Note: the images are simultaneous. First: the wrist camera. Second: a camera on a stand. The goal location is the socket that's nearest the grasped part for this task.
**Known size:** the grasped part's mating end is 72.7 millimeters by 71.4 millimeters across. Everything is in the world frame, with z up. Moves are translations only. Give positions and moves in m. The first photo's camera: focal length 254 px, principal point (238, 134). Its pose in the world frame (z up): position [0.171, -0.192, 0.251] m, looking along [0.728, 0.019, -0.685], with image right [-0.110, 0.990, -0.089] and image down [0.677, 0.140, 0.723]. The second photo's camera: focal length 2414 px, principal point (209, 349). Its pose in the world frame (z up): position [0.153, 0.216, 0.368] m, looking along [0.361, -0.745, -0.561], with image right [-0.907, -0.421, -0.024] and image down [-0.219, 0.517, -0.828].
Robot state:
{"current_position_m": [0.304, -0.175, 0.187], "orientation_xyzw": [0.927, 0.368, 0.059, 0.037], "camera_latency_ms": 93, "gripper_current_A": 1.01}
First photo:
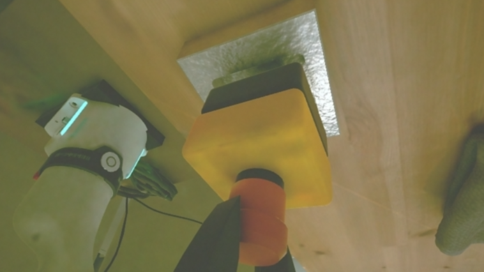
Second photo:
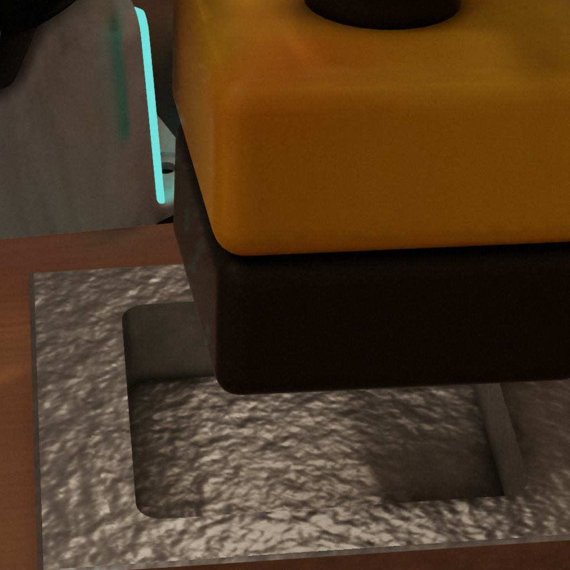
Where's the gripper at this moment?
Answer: [0.304, -0.175, 0.187]
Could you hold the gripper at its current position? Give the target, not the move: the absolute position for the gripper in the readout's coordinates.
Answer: [0.304, -0.175, 0.187]
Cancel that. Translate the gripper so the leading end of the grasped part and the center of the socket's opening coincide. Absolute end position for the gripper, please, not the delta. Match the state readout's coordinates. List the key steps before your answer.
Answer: Now at [0.304, -0.175, 0.187]
Move by [0.011, 0.001, -0.024]
x: 0.304 + 0.011 = 0.315
y: -0.175 + 0.001 = -0.174
z: 0.187 - 0.024 = 0.163
Answer: [0.315, -0.174, 0.163]
